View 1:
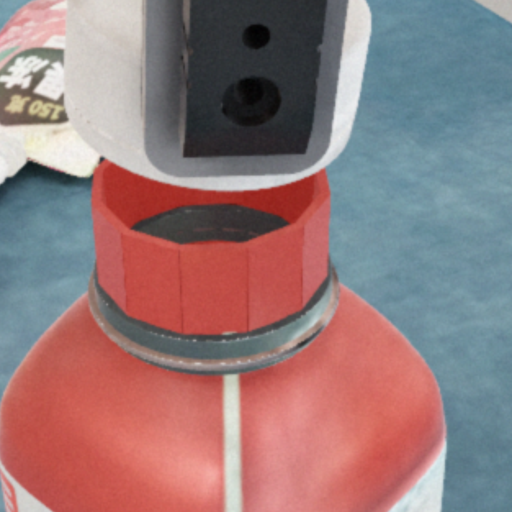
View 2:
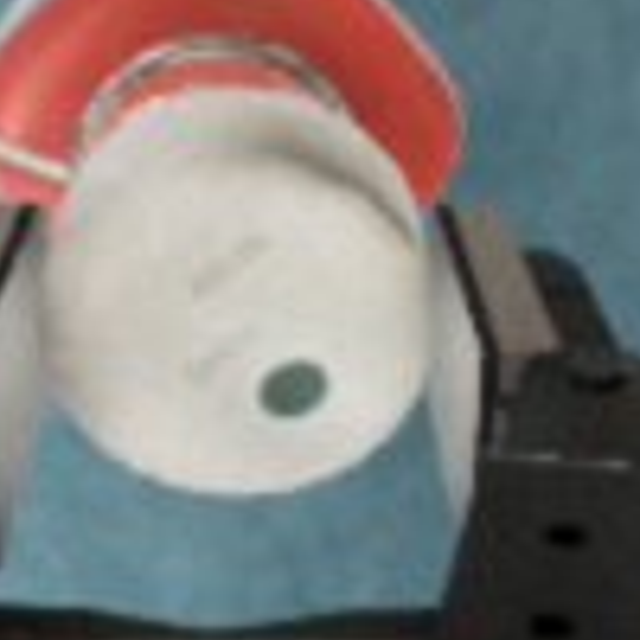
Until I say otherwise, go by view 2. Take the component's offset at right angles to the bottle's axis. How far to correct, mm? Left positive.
1.6 mm
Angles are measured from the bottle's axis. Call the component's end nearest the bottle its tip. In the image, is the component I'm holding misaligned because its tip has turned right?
Yes
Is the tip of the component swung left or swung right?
It's swung right.
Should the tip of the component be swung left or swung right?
It should be swung left.
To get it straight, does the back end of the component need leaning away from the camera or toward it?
Toward the camera
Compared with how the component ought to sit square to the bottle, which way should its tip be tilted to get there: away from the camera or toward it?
Away from the camera
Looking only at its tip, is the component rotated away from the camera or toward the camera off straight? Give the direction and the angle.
Toward the camera, 7°
